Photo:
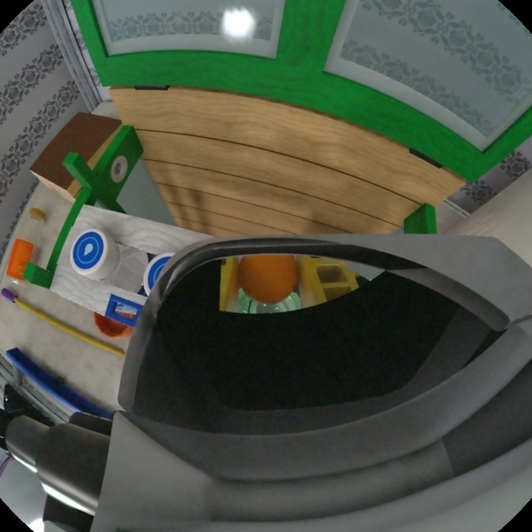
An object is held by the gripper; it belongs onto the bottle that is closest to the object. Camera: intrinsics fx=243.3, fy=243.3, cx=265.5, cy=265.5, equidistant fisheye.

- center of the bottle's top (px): (276, 309)
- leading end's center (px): (268, 276)
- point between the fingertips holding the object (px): (267, 254)
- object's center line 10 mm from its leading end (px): (268, 272)
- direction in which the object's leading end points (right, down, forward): [0.00, 0.23, 0.97]
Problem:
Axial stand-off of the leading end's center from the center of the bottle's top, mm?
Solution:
Can't tell exactly from nearly end-on: about 1 to 15 mm. A side view would settle it.
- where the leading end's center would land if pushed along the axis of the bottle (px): (267, 278)
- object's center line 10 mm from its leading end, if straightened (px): (270, 272)
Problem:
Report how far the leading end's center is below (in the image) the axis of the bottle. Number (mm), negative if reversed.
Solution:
-17.1
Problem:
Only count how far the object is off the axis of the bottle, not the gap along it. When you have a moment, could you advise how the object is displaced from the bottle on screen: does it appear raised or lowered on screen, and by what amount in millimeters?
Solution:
Raised, 17.1 mm
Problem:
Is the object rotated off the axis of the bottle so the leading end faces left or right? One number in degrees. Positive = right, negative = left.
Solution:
6
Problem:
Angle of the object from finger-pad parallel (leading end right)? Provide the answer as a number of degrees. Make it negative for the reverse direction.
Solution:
-1
